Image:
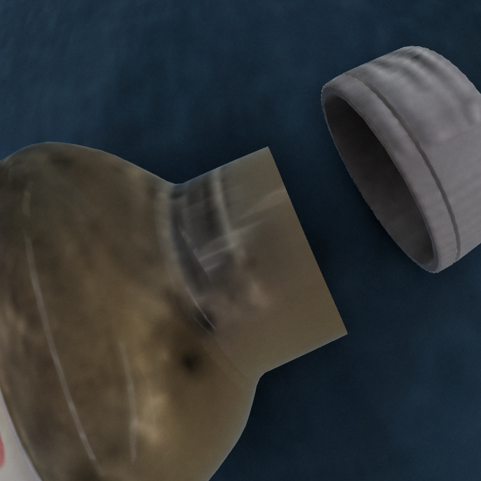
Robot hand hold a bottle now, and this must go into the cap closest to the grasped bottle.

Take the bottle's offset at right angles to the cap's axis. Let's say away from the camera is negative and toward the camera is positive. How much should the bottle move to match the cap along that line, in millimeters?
-3 mm

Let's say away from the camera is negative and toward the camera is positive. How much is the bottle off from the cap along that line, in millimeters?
+3 mm

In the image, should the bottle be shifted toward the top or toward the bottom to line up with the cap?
Toward the top

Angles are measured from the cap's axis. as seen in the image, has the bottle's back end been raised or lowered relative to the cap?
it's been raised.

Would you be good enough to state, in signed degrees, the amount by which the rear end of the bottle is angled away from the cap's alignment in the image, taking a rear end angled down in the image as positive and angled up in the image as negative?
-9.3°

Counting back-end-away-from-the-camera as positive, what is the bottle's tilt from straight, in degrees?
-1.6 degrees

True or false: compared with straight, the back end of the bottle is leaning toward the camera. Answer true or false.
true
